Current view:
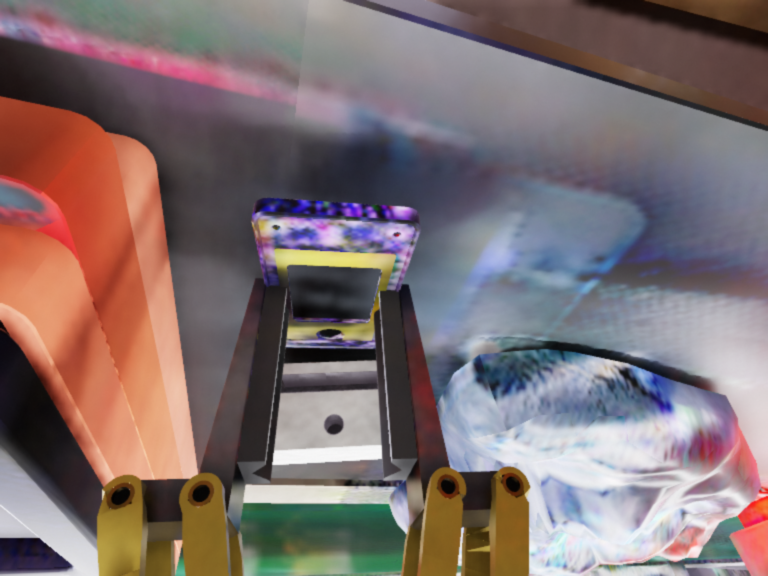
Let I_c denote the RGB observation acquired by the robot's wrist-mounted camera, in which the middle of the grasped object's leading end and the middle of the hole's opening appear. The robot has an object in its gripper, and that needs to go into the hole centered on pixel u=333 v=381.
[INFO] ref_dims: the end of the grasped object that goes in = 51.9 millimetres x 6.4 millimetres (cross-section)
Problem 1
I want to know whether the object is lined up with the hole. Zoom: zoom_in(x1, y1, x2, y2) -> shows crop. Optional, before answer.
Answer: zoom_in(120, 100, 470, 450)
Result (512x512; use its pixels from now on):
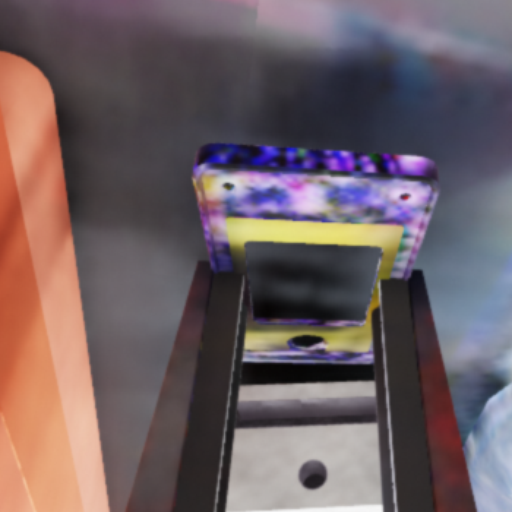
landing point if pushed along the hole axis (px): [307, 357]

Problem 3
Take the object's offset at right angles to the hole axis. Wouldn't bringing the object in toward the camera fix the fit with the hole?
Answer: Yes

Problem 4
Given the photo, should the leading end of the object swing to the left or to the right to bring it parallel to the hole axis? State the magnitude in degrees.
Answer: right, 4.0°

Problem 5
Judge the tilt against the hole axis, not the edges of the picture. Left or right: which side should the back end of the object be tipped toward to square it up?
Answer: Left
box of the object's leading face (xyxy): [235, 345, 375, 365]

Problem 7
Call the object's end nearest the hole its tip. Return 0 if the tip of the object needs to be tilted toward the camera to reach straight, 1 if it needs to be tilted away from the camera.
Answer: 0

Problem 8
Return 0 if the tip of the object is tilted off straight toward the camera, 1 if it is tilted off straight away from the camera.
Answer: 1
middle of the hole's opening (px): [313, 412]
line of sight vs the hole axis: 18.8°
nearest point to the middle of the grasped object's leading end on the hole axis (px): [312, 410]
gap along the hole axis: 2 mm
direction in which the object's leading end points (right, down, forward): [-0.14, 0.50, 0.85]
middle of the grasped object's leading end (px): [306, 355]
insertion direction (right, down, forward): [-0.06, 0.52, 0.85]
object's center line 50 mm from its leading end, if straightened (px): [298, 283]
